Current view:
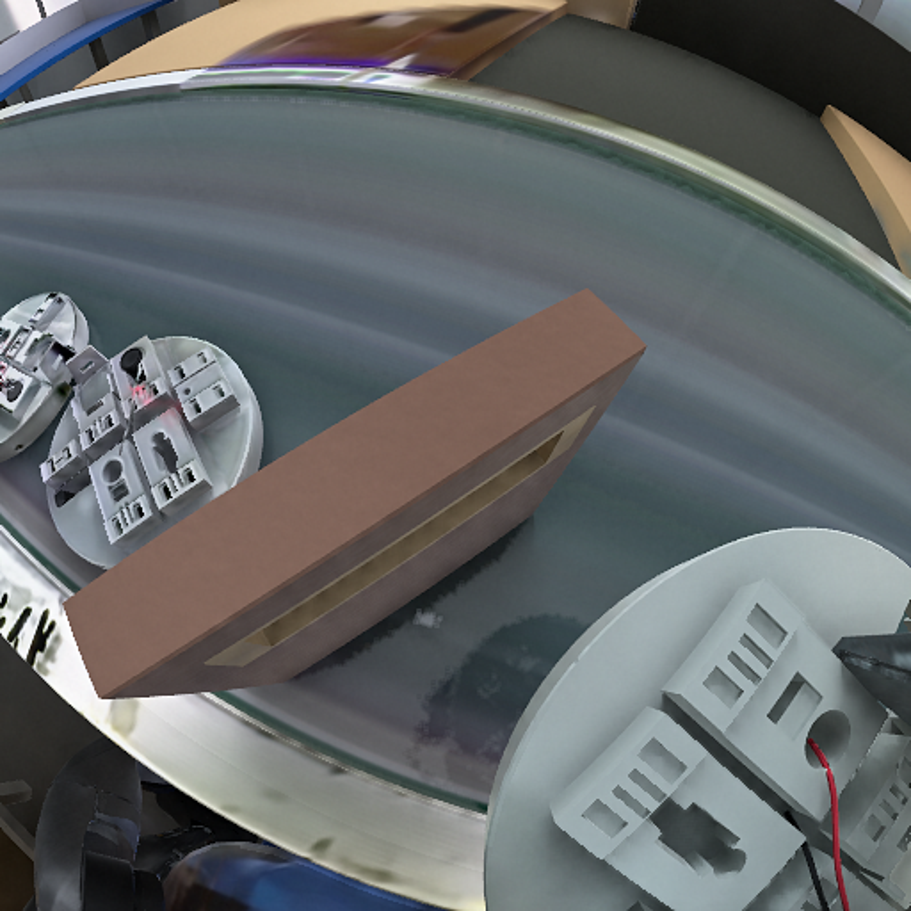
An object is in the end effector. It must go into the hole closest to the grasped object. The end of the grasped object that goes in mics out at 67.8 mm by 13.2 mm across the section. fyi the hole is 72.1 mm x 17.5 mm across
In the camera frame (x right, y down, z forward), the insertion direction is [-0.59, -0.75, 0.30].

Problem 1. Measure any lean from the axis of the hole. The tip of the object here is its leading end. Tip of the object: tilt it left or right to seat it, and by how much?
Right by 8.2°
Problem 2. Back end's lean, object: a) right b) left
a
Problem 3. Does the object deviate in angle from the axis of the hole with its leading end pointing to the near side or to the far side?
far side
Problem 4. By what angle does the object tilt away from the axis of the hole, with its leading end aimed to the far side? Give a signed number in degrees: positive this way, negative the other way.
3.5
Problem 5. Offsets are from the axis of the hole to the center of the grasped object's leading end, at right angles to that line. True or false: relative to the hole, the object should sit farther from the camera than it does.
True
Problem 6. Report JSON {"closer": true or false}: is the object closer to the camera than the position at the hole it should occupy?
{"closer": true}
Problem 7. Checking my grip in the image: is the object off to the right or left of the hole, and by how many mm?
Right, 13 mm
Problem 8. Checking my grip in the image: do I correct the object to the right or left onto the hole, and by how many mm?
Left, 13 mm
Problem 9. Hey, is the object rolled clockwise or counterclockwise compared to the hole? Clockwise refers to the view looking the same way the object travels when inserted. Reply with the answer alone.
counterclockwise
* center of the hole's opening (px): (414, 543)
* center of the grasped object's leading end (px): (583, 640)
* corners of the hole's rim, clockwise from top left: (240, 642), (567, 427), (546, 463), (271, 646)
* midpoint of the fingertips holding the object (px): (674, 838)
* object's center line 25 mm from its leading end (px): (685, 734)
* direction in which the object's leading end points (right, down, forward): [-0.69, -0.64, 0.34]
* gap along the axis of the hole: 32 mm
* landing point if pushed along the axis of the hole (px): (466, 490)
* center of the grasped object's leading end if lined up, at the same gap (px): (516, 679)
